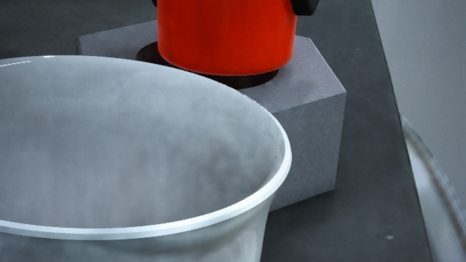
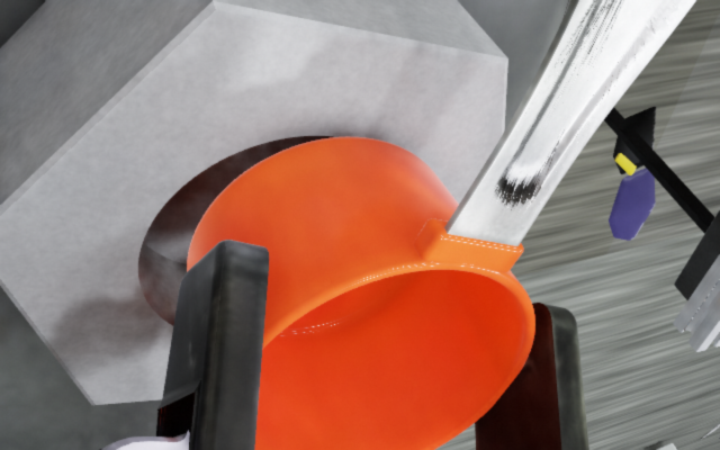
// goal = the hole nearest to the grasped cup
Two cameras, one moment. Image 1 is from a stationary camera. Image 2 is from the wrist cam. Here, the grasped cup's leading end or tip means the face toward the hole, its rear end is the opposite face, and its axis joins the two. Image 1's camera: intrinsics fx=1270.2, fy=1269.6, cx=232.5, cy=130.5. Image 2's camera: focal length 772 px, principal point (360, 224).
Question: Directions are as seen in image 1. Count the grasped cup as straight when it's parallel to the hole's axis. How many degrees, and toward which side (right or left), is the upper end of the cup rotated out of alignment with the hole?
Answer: 2° to the left

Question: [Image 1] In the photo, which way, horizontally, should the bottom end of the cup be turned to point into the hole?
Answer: Left

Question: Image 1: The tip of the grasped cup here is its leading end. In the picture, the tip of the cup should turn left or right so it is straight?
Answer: left

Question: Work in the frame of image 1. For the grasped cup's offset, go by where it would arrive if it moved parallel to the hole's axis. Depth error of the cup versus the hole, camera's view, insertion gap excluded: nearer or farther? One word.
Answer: farther

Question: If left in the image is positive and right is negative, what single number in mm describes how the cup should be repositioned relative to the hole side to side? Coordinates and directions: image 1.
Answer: +6.4 mm

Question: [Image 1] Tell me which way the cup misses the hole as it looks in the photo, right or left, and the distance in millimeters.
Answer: Right, 6.4 millimeters

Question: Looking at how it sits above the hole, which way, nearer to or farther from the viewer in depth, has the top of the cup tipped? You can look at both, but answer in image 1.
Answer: Away from the viewer
